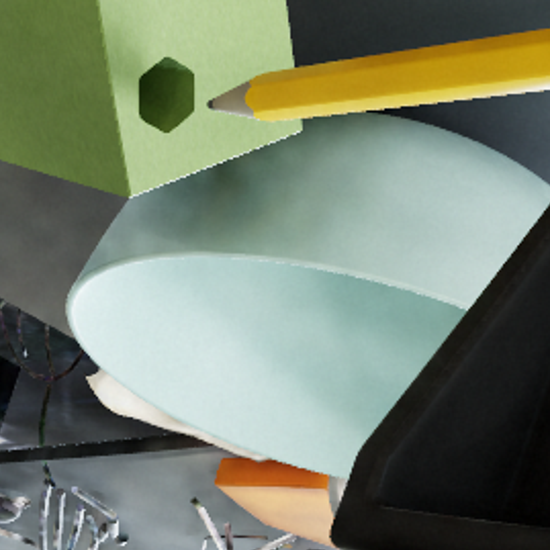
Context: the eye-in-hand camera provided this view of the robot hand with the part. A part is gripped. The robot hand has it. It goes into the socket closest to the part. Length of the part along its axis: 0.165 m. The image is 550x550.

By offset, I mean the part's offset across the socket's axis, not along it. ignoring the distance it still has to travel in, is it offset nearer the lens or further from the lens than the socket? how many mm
nearer the lens, 1.7 mm
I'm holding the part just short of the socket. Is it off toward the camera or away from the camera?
It's off toward the camera.
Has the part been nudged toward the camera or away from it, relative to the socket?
Toward it
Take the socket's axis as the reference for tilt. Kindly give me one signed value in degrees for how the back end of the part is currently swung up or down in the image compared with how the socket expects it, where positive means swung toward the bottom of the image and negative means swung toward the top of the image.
-11°
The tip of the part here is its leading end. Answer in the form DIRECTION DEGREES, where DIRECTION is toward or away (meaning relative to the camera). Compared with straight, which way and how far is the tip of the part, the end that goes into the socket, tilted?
away 3
